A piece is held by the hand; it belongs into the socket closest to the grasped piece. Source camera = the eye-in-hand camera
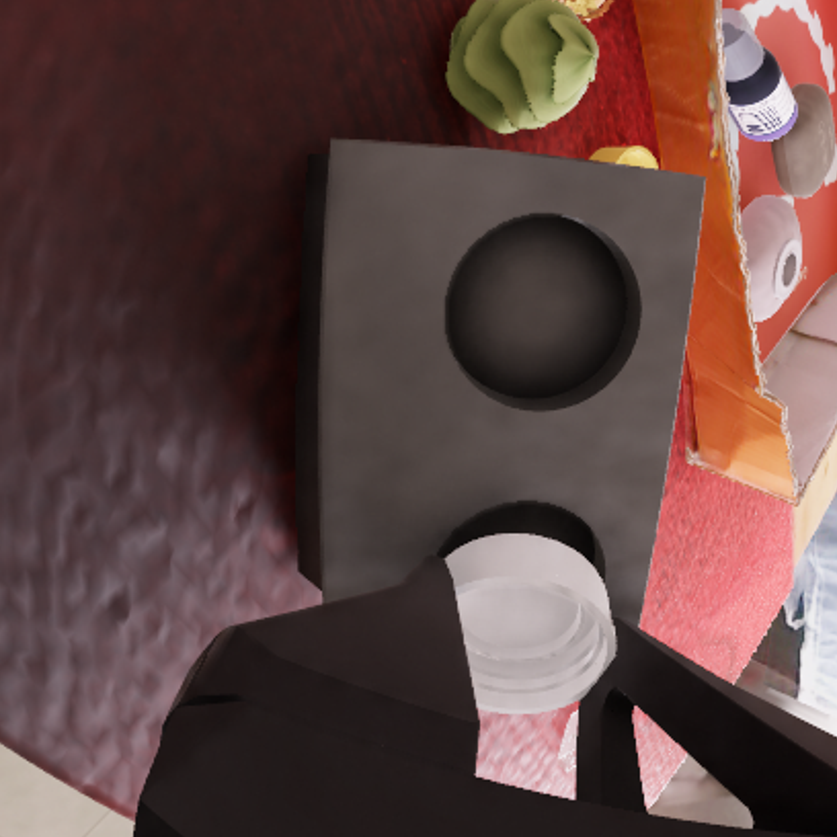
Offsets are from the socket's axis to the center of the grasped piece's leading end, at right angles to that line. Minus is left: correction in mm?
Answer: 1.6 mm

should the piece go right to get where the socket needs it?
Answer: yes

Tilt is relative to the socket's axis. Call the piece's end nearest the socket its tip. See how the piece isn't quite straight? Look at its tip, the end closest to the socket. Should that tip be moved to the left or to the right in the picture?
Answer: Left

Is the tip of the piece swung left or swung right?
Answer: It's swung right.

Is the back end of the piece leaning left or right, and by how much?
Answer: Left, 14°

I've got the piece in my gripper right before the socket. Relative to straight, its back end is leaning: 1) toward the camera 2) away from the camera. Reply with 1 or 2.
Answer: 2

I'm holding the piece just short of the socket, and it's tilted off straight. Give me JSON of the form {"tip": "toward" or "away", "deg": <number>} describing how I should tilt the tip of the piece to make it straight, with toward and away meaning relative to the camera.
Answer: {"tip": "away", "deg": 7}

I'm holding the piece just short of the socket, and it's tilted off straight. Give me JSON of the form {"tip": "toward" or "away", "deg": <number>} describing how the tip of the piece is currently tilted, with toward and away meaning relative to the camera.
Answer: {"tip": "toward", "deg": 7}
